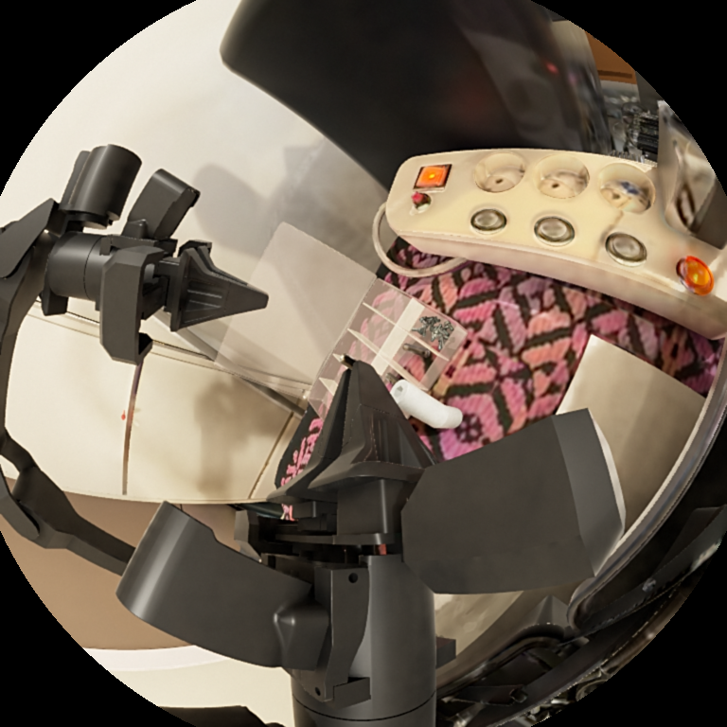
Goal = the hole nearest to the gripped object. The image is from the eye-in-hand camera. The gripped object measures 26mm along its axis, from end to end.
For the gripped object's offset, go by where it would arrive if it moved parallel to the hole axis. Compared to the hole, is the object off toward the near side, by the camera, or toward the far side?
Toward the far side, 3.4 mm.
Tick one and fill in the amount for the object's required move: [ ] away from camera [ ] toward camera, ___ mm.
Toward camera, 3.4 mm
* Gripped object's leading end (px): (379, 380)
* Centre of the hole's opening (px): (398, 391)
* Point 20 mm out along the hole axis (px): (371, 375)
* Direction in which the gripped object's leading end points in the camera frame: [0.78, 0.50, 0.38]
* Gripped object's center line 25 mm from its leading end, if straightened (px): (343, 358)
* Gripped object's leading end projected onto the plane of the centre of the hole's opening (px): (395, 390)
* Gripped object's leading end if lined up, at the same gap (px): (382, 382)
